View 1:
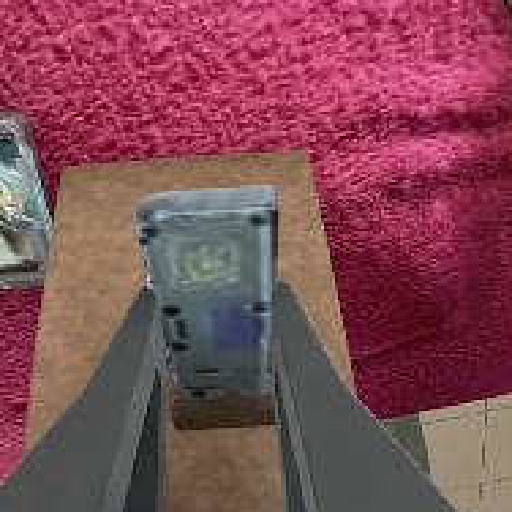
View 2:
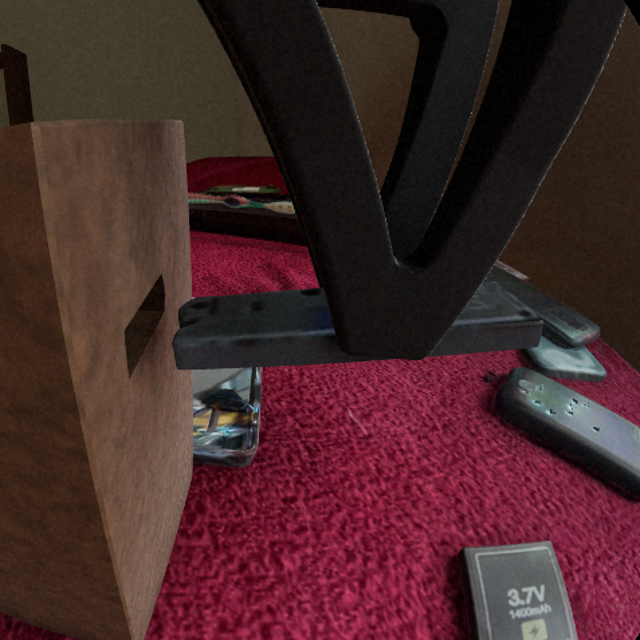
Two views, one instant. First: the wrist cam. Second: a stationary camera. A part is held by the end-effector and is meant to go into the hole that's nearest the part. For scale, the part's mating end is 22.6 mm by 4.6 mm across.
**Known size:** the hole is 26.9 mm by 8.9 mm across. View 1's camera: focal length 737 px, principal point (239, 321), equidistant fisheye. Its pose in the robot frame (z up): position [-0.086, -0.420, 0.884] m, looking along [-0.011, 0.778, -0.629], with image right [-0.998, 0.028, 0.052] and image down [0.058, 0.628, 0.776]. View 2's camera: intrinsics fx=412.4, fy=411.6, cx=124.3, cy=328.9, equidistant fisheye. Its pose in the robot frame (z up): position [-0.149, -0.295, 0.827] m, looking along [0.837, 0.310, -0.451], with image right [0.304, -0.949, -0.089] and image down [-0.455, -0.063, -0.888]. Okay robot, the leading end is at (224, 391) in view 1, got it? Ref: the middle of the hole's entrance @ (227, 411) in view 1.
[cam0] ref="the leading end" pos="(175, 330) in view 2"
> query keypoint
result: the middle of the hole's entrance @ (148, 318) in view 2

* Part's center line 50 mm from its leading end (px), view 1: (209, 262)
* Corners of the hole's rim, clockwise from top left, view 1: (169, 399), (284, 391), (288, 423), (169, 432)
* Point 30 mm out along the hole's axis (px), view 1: (221, 330)
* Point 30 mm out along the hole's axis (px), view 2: (315, 328)
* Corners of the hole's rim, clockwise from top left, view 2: (163, 270), (165, 309), (128, 380), (123, 331)
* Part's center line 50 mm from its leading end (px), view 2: (443, 311)
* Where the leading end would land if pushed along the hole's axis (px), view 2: (149, 328)
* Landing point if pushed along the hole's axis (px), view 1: (225, 403)

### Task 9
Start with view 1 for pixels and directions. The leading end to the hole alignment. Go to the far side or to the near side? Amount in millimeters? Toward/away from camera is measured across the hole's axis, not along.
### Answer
Near side, 2 mm

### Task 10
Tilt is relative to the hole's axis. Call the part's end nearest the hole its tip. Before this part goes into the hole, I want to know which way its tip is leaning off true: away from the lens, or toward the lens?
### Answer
Away from the lens

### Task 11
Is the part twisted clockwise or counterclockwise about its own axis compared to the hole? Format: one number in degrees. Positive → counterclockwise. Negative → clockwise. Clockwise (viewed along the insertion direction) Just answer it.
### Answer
-2

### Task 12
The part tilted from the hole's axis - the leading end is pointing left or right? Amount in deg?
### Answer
Right, 1 degree

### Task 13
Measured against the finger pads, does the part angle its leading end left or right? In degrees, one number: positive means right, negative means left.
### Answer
+1

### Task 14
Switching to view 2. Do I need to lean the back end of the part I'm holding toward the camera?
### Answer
No.

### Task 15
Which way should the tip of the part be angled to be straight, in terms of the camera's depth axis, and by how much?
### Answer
Toward the camera, 3°

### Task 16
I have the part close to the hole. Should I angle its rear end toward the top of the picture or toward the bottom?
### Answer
Bottom
